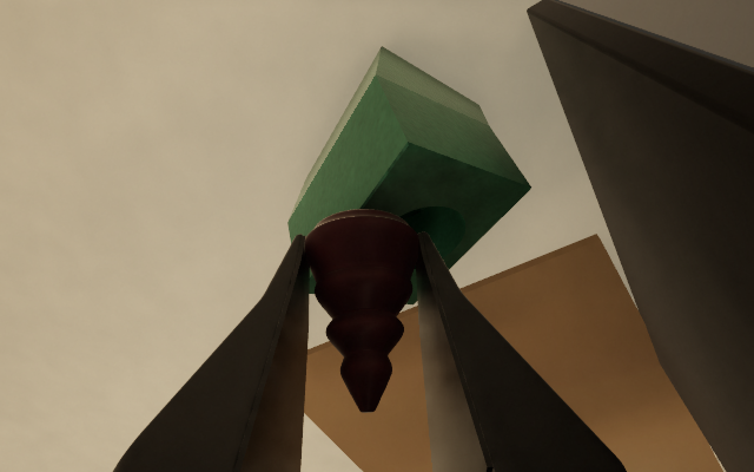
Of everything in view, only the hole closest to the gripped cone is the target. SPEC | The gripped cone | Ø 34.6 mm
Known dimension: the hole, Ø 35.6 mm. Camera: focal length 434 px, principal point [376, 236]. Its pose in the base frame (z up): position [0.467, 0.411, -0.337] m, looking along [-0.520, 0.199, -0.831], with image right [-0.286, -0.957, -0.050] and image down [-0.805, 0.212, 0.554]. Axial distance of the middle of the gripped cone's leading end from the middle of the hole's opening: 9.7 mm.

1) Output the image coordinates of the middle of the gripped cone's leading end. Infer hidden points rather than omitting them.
[361, 230]
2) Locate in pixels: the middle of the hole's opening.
[420, 240]
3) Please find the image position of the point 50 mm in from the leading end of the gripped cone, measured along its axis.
[367, 406]
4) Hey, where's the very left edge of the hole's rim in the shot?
[374, 257]
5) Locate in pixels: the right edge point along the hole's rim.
[465, 224]
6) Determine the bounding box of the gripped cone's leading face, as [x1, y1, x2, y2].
[313, 204, 409, 250]
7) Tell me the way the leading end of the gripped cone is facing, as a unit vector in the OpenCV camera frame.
[-0.04, -0.89, 0.46]
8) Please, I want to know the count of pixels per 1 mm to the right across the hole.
2.7
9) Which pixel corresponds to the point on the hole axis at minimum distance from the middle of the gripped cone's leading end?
[428, 261]
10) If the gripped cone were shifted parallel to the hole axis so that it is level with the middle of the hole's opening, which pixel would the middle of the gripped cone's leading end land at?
[354, 207]
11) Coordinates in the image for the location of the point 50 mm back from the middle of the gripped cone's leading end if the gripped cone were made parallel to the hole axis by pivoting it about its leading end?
[410, 389]
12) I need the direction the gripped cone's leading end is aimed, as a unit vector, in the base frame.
[0.49, -0.05, -0.87]
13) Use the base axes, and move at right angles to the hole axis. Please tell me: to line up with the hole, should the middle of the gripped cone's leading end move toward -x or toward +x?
-x
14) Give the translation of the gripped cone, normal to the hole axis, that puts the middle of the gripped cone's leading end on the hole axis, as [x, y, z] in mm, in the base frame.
[-26.8, -15.2, -13.8]
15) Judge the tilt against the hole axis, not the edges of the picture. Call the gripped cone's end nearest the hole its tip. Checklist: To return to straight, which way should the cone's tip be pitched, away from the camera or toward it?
The tip should be pitched 9.1° away from the camera.
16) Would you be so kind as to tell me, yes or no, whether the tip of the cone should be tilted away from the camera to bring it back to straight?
Yes
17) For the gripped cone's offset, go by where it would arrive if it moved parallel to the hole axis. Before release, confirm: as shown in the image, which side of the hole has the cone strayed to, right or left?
Left
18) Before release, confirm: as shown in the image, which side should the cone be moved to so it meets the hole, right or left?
Right
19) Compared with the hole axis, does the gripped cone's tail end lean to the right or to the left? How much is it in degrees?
Left, 14.3 deg
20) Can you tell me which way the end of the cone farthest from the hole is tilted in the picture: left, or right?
Left
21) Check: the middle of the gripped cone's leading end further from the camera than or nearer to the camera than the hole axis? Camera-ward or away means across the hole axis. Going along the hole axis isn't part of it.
Nearer
